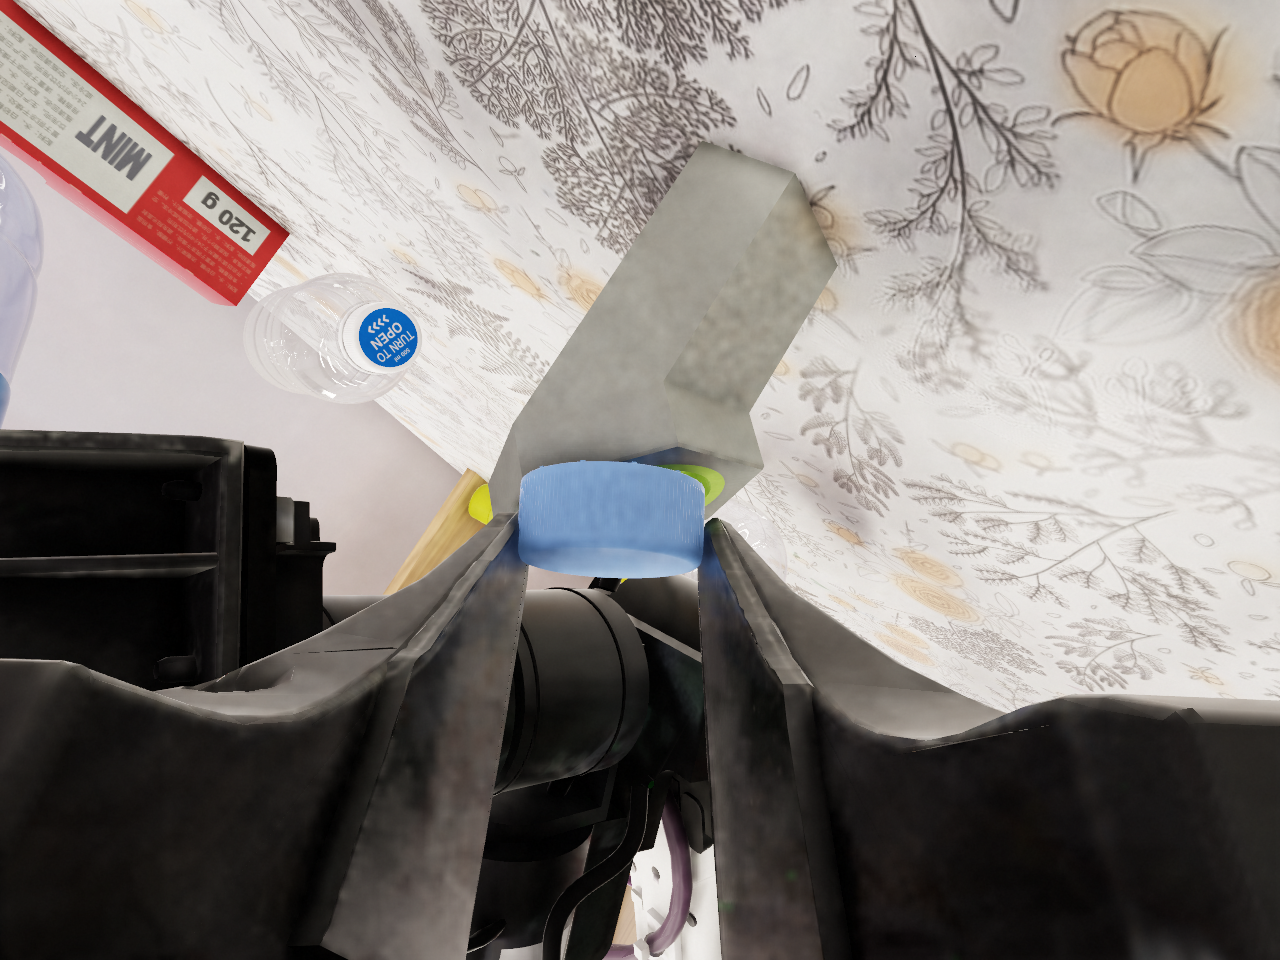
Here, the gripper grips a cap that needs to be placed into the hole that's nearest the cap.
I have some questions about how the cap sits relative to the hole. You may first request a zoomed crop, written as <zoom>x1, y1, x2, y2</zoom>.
<zoom>390, 270, 800, 680</zoom>
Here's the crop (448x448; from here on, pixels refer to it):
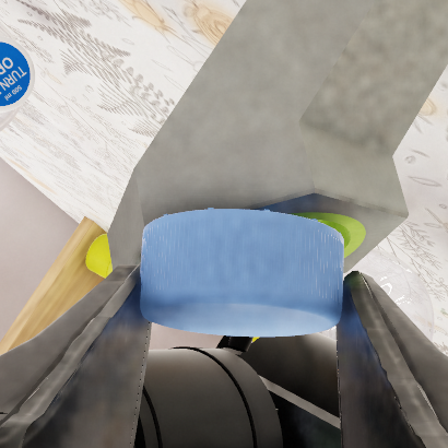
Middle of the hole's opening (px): (260, 257)
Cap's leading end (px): (243, 236)
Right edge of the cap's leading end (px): (344, 239)
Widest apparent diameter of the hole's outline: 186 px
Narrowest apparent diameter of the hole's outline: 59 px
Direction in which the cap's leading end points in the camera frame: [0.04, -0.96, 0.28]
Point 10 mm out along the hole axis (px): (271, 306)
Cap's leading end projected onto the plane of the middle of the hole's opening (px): (238, 213)
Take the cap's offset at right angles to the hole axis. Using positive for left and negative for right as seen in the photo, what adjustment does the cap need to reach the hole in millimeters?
-2.1 mm
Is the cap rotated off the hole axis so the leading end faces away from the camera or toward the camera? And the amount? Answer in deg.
Toward, 3.9°
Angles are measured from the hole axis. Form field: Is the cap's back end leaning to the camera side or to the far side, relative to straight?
The back end leans 3.9° to the far side.
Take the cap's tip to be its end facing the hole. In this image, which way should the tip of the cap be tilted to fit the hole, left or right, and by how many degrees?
Left, 14.3 degrees
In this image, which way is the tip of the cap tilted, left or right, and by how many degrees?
Right, 14.3 degrees
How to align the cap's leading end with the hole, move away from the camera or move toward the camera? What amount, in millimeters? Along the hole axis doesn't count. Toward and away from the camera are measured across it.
Away, 24.4 mm
